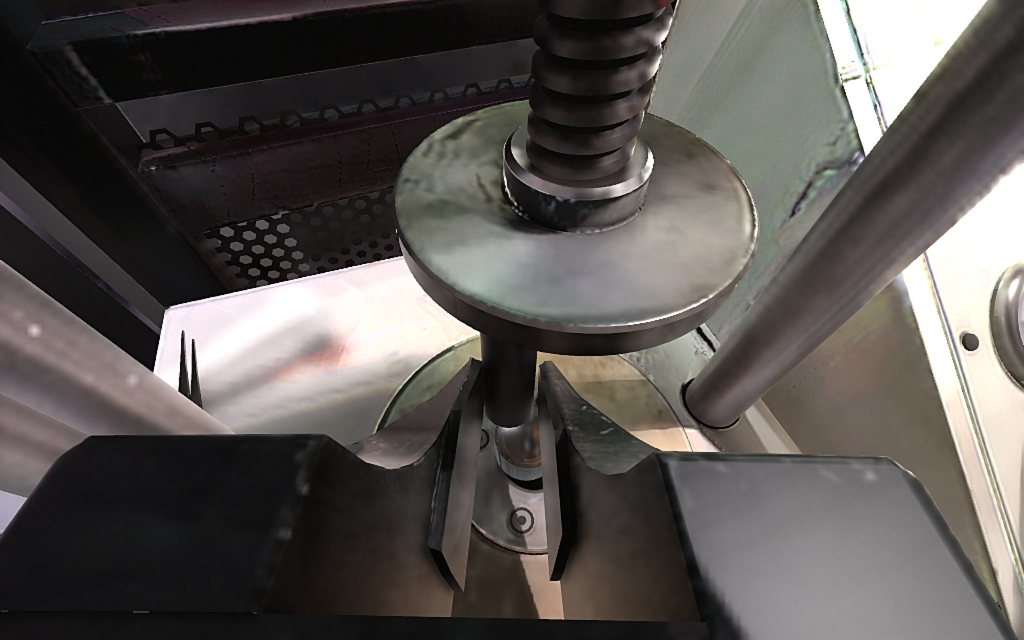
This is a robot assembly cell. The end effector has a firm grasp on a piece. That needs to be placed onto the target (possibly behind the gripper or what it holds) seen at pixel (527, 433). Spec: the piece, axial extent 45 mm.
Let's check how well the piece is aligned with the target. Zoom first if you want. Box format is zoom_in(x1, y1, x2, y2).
zoom_in(400, 320, 620, 540)
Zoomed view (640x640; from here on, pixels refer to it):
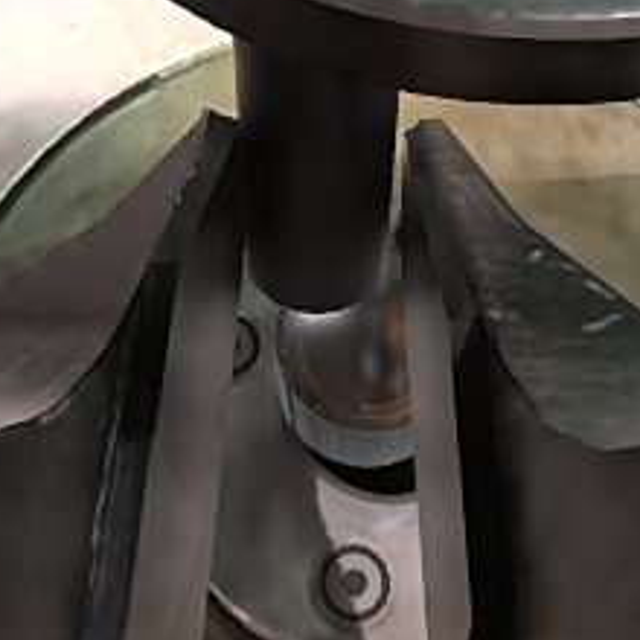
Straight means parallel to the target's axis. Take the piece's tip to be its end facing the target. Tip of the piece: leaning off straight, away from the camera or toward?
Toward
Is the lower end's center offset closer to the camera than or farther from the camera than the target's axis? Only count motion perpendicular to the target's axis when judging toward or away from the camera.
farther
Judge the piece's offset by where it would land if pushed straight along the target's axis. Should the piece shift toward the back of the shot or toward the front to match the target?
Toward the front
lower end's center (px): (316, 255)
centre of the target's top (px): (371, 329)
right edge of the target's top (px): (467, 336)
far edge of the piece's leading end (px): (321, 199)
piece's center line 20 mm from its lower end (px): (317, 154)
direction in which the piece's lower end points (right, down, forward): [-0.01, 0.73, 0.68]
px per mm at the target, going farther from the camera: 7.6
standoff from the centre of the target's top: 4 mm
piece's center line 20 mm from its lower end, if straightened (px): (317, 181)
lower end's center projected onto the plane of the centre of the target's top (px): (316, 270)
